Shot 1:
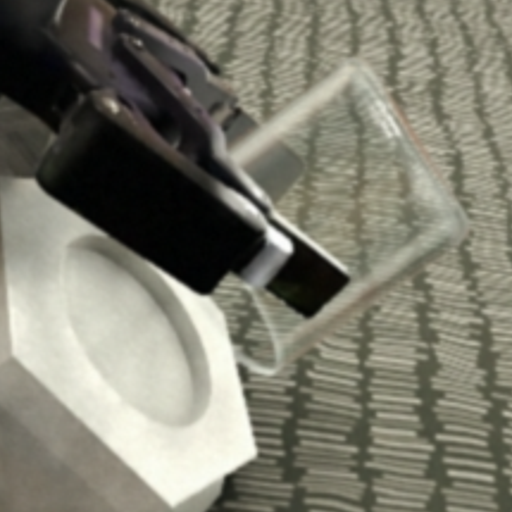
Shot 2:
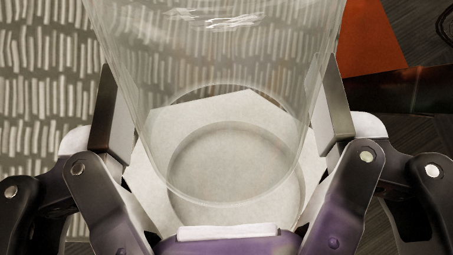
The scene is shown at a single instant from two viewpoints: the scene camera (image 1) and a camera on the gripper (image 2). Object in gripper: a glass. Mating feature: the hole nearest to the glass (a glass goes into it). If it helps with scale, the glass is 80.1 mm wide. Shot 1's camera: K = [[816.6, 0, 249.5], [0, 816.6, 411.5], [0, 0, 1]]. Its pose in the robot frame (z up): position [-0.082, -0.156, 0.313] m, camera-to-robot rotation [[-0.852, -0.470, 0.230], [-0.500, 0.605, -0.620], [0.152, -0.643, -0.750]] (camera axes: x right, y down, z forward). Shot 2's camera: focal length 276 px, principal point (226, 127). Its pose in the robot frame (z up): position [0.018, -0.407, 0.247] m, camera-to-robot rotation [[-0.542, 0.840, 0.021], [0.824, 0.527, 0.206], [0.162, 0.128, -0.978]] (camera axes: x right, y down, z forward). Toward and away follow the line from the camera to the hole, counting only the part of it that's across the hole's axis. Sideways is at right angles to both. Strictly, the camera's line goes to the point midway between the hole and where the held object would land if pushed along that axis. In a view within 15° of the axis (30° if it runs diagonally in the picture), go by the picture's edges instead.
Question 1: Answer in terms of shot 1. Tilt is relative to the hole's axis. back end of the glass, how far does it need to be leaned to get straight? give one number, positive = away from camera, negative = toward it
-7°

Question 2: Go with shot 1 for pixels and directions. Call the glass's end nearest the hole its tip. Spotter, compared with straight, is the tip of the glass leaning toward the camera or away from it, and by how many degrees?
Toward the camera, 7°

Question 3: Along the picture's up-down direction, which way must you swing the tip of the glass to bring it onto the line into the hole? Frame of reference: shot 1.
Upward

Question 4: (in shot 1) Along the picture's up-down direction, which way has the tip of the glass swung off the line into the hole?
Downward

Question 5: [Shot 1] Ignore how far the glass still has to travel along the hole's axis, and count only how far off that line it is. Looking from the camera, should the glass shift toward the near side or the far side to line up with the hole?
Near side

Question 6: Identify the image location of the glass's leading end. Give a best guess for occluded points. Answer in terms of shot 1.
(216, 288)

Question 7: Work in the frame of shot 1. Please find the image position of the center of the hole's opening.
(141, 329)

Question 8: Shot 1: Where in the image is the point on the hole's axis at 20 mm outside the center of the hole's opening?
(180, 304)

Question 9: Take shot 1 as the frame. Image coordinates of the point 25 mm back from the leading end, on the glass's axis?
(267, 251)

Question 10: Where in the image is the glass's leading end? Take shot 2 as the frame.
(224, 135)

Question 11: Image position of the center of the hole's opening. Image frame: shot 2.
(237, 176)

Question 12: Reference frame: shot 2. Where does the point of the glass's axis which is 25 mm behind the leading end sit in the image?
(222, 103)

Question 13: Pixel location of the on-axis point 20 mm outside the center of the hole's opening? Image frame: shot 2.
(242, 159)

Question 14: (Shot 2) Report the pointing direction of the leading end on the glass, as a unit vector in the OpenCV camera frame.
[0.02, 0.60, 0.80]

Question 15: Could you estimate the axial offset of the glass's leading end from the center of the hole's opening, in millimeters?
30.0 mm

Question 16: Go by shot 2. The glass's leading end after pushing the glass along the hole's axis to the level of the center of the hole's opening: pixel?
(219, 162)

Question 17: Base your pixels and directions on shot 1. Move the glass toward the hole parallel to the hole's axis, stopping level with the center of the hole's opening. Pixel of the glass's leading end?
(159, 325)
